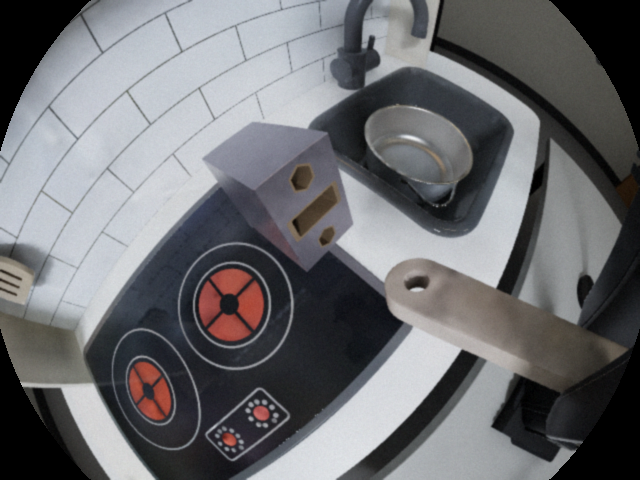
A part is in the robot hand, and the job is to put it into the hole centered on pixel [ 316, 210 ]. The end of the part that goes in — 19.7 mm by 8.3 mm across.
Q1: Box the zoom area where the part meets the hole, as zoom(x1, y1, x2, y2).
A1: zoom(220, 100, 560, 440)
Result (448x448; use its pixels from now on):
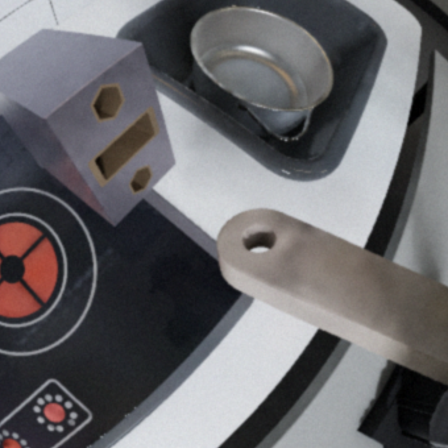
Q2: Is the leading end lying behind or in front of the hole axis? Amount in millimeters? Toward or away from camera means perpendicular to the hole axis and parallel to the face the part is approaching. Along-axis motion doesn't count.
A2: Behind, 10.1 mm
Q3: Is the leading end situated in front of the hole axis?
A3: No
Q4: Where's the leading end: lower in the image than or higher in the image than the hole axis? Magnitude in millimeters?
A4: Lower, 6.3 mm
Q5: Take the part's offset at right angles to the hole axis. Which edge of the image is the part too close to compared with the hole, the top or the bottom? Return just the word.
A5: bottom
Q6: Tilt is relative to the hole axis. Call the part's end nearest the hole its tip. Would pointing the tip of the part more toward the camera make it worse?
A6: No
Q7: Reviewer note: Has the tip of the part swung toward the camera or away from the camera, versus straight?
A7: The tip has swung 11.9° away from the camera.
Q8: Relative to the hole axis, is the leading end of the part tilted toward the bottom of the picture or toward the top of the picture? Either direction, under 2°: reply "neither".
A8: Down
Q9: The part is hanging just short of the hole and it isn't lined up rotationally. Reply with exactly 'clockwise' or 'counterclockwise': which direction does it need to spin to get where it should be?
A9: counterclockwise
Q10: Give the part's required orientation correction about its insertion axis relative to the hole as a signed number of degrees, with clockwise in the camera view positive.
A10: -9.2°
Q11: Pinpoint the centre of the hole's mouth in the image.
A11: x=126, y=146
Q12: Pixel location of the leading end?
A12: x=226, y=234
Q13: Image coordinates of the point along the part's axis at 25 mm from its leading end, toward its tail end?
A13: x=317, y=276
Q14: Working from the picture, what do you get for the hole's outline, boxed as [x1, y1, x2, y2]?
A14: [94, 111, 155, 181]
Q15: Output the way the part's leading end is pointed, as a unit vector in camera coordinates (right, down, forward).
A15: [-0.62, -0.27, 0.74]
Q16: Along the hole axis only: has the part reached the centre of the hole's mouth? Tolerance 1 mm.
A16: No
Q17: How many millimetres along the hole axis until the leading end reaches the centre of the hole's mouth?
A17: 32.8 mm
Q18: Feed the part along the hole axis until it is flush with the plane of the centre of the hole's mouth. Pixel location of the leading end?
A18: x=134, y=176
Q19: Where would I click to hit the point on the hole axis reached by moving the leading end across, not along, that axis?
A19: x=229, y=204
